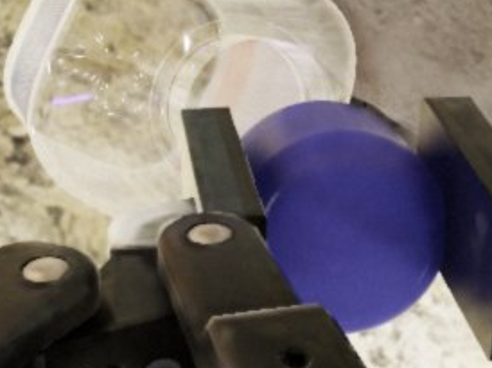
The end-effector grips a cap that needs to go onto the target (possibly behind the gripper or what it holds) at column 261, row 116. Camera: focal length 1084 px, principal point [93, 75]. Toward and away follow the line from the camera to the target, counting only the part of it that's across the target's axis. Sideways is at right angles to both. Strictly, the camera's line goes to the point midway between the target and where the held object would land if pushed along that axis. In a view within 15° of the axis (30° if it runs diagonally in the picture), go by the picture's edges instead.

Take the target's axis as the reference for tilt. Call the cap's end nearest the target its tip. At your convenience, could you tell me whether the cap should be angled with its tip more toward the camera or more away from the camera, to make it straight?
Toward
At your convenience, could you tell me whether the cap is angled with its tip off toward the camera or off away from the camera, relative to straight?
Away
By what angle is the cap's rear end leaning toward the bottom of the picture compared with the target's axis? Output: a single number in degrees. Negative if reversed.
11
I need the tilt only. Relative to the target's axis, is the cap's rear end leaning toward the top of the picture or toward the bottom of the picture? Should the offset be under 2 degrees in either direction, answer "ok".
down
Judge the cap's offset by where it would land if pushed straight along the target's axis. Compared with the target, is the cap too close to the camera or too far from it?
Too far
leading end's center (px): [317, 196]
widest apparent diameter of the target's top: 157 px
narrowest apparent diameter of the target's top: 151 px
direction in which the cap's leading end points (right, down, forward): [0.00, -0.22, 0.98]
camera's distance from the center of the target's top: 17.9 cm
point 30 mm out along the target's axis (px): [323, 140]
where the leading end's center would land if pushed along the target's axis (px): [300, 187]
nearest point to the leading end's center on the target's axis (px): [277, 122]
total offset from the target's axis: 14 mm
